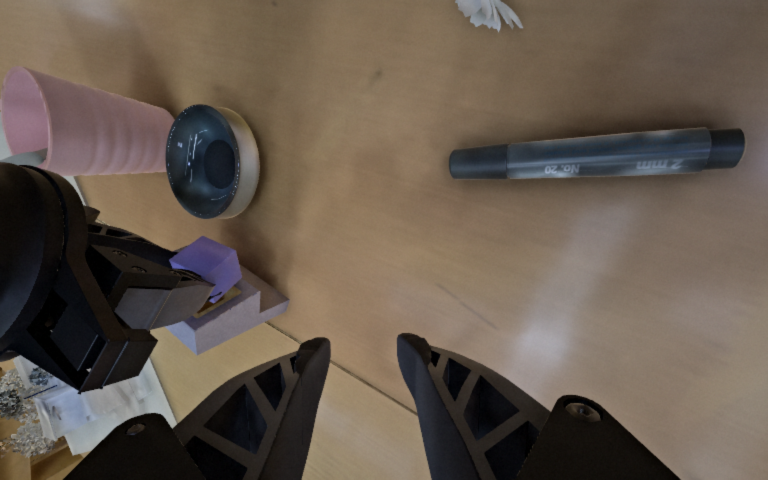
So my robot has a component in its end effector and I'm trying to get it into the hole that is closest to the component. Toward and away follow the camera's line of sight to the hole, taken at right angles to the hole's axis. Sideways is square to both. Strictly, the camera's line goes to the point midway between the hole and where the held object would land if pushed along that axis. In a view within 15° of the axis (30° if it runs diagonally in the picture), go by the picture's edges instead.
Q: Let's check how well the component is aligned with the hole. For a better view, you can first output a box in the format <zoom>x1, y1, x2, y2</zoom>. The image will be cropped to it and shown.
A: <zoom>140, 220, 300, 380</zoom>
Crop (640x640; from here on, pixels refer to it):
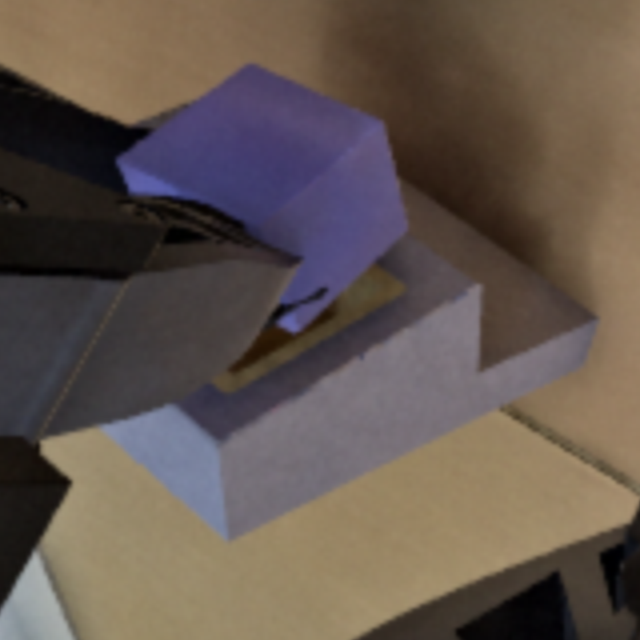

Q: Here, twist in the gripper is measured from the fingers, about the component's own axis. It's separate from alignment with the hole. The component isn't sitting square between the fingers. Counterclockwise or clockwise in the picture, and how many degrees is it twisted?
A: Counterclockwise, 10°

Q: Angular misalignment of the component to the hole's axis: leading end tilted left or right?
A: Right

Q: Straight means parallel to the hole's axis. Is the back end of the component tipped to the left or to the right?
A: left

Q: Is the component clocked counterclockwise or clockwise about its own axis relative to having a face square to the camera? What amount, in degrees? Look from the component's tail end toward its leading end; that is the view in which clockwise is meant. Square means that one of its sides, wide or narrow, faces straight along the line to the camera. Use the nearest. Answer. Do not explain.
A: Counterclockwise, 34°

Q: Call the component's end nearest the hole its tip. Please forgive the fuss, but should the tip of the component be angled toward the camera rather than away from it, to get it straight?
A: Yes

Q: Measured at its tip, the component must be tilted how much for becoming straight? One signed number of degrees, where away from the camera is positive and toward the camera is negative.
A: -5°

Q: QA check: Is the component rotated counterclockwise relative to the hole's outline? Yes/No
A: Yes

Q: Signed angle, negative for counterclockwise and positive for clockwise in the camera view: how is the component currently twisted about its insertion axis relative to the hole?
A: -10°

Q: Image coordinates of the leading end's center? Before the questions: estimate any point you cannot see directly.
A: (290, 249)

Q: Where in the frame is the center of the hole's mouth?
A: (254, 285)

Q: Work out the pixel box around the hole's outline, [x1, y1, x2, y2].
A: [116, 205, 385, 376]

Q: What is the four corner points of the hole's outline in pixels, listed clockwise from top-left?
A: (116, 281), (274, 205), (385, 288), (232, 376)

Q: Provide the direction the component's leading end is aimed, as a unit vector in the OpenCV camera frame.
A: [-0.14, 0.73, 0.67]

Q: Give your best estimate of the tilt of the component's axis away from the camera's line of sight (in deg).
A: 43°

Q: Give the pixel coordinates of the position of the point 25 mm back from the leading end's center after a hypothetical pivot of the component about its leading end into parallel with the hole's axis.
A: (284, 141)

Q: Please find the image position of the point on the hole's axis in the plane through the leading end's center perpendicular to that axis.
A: (252, 255)

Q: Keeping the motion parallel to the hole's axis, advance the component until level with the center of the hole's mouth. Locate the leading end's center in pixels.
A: (292, 278)

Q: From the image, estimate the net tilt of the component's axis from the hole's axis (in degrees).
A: 11°
